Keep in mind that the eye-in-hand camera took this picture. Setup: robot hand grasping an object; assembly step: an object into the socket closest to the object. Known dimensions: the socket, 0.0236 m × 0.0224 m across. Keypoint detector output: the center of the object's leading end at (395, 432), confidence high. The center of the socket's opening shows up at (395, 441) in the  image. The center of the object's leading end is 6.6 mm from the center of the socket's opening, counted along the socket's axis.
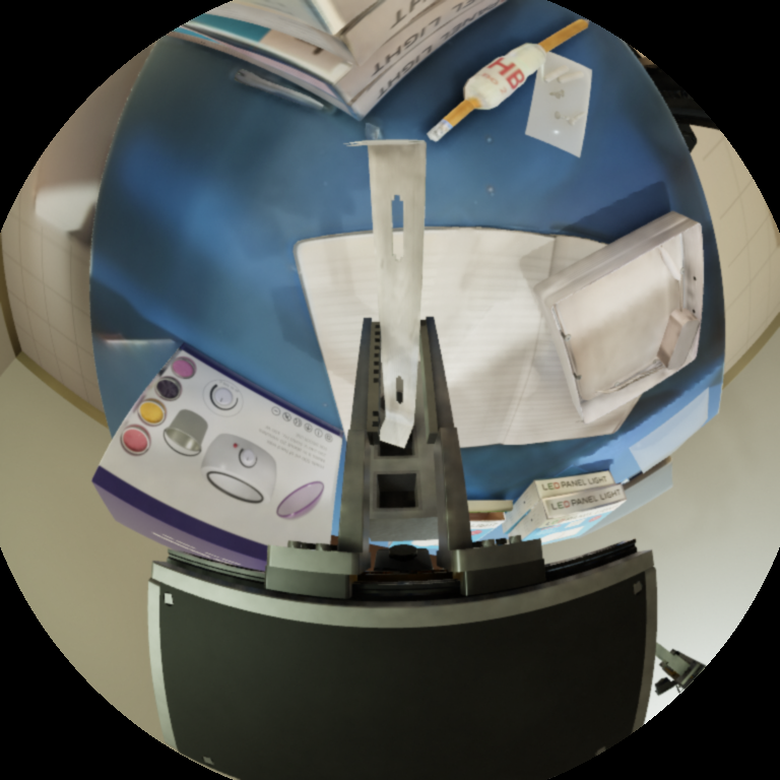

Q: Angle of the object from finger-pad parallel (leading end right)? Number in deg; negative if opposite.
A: 0
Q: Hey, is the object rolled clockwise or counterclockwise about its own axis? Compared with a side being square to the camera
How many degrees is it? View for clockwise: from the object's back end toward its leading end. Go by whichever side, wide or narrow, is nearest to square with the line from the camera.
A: 22 deg clockwise
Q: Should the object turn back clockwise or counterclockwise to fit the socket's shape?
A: counterclockwise
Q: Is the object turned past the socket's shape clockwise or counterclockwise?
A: clockwise
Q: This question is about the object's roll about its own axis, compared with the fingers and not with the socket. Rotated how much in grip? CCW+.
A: -21°
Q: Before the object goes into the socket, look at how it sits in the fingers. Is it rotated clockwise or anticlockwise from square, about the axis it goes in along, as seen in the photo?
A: It's rotated clockwise from square.
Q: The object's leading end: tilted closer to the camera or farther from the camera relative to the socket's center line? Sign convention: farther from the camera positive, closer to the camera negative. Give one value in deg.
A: 8
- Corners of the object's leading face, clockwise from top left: (386, 416), (413, 425), (404, 448), (376, 438)
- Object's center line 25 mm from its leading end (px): (394, 410)
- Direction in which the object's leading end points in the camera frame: [0.03, 0.62, 0.78]
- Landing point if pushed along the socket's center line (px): (395, 438)
